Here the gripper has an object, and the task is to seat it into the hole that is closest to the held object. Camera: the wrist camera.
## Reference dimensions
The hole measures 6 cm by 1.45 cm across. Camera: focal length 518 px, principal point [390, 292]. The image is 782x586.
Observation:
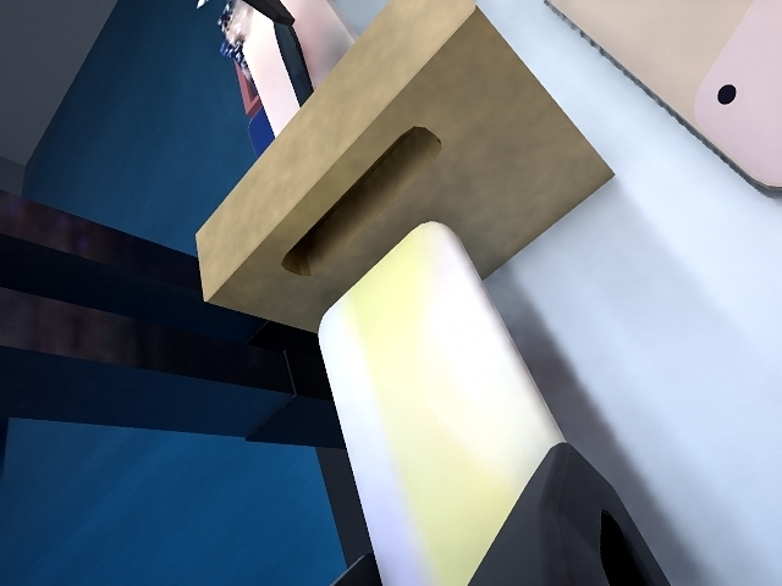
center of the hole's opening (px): [357, 209]
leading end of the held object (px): [376, 272]
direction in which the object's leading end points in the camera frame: [-0.29, -0.77, 0.57]
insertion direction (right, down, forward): [-0.31, -0.76, 0.58]
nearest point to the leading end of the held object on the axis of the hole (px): [370, 240]
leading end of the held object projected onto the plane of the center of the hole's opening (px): [363, 241]
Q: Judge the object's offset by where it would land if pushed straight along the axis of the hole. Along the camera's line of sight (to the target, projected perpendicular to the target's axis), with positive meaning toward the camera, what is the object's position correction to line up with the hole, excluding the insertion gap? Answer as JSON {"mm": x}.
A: {"mm": 13.7}
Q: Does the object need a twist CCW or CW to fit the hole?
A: It needs a 2.2° twist CW.
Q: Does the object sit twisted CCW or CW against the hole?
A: It sits twisted 2.2° CCW.
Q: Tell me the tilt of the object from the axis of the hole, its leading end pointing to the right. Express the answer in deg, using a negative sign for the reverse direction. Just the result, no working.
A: 0.9
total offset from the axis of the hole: 0.0138 m
